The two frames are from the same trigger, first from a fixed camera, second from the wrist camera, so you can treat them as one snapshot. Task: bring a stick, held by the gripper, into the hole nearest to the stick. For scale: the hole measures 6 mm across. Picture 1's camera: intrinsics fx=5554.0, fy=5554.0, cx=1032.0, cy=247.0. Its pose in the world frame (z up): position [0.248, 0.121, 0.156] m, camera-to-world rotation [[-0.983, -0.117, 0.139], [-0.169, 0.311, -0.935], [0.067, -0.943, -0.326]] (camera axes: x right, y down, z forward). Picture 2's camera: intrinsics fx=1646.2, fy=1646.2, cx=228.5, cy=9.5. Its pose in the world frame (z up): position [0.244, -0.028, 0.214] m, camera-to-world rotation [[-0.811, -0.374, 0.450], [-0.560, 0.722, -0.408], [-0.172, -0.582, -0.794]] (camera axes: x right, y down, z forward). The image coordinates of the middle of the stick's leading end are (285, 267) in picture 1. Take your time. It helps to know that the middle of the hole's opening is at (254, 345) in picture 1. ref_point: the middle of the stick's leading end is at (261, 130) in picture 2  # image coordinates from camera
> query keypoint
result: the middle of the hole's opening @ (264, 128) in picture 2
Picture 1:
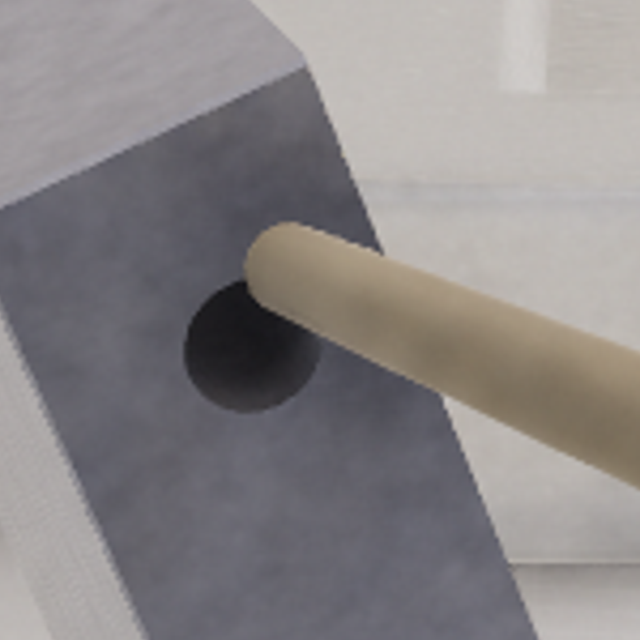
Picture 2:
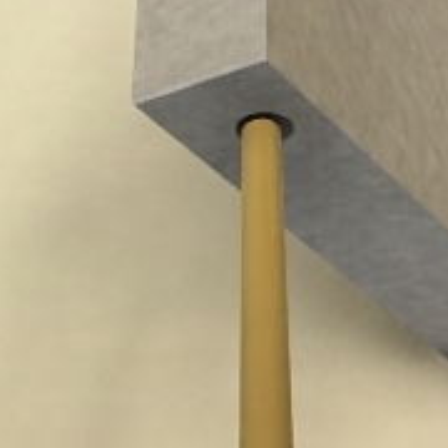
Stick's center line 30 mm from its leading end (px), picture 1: (561, 385)
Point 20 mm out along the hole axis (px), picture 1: (403, 521)
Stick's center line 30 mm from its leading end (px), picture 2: (265, 391)
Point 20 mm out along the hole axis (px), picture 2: (264, 309)
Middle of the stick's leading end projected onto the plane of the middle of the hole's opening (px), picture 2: (261, 104)
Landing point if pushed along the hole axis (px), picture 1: (264, 243)
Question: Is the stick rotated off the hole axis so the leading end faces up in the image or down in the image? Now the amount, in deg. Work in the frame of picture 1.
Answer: Down, 10.5 deg
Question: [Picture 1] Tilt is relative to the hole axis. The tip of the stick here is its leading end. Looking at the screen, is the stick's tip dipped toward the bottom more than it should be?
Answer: Yes
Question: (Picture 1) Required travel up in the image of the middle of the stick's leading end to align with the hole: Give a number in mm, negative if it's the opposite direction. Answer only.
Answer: -4
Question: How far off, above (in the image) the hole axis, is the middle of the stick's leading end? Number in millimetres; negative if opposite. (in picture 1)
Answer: 4
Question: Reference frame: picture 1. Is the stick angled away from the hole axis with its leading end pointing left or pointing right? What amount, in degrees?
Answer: Left, 3.2 deg
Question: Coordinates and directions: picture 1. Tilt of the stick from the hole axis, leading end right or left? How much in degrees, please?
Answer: Left, 3.2 deg
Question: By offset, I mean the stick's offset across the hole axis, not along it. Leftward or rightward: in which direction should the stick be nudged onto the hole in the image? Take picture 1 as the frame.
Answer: Leftward
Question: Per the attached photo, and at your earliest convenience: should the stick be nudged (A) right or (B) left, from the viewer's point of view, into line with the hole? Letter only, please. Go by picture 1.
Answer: B
